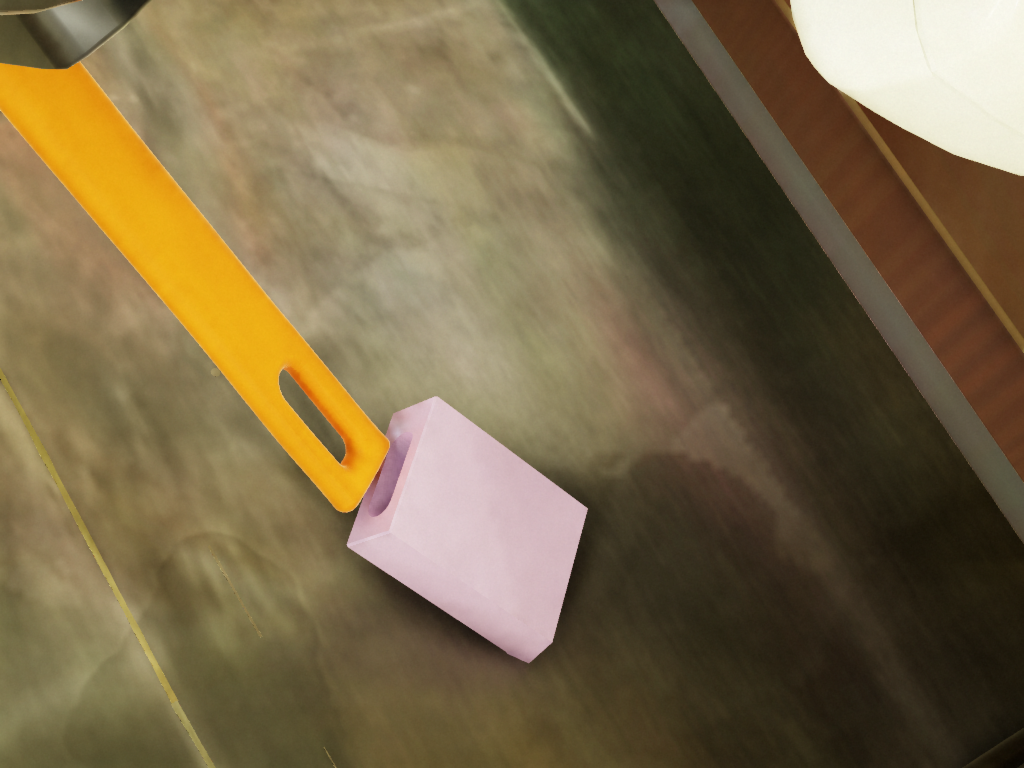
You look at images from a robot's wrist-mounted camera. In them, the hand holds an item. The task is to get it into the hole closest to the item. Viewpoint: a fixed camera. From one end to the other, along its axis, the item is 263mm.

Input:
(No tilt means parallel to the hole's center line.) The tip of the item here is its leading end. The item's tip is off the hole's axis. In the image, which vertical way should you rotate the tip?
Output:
Up

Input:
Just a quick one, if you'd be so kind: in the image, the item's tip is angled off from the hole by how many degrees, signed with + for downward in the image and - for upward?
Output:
+14°

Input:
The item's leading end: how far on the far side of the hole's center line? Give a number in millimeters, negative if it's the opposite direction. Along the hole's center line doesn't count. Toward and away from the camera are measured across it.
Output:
1

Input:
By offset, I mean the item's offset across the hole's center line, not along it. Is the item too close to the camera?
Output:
No.

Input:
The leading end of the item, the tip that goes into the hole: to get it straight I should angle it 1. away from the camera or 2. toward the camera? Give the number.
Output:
2

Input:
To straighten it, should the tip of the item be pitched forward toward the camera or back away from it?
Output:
The tip should be pitched forward toward the camera.
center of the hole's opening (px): (390, 473)
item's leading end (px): (368, 481)
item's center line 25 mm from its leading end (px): (301, 399)
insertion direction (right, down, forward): [0.70, 0.54, 0.47]
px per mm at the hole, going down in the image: 4.6
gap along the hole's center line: 3 mm
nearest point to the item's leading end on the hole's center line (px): (381, 467)
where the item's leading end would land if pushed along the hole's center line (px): (377, 487)
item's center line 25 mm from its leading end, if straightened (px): (280, 419)
